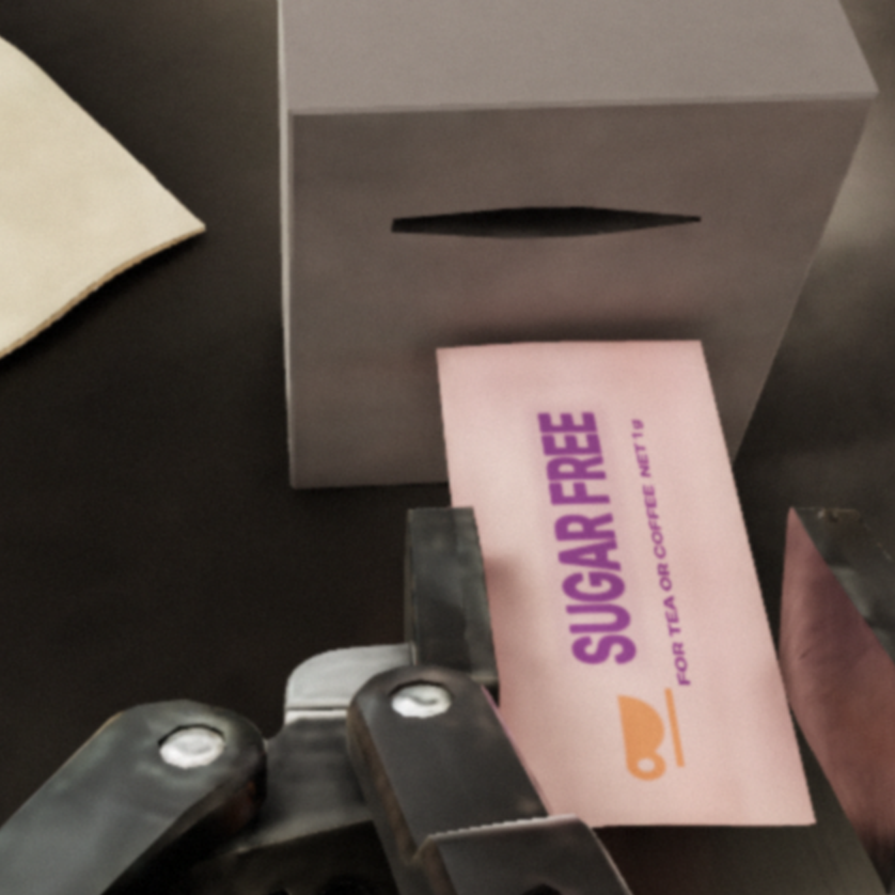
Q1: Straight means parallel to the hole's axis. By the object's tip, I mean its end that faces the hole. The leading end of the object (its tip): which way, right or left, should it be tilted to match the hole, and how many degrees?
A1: Left, 2°

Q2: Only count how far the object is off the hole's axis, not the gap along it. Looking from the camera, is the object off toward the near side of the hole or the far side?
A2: Far side

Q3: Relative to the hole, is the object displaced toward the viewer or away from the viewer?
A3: Away from the viewer
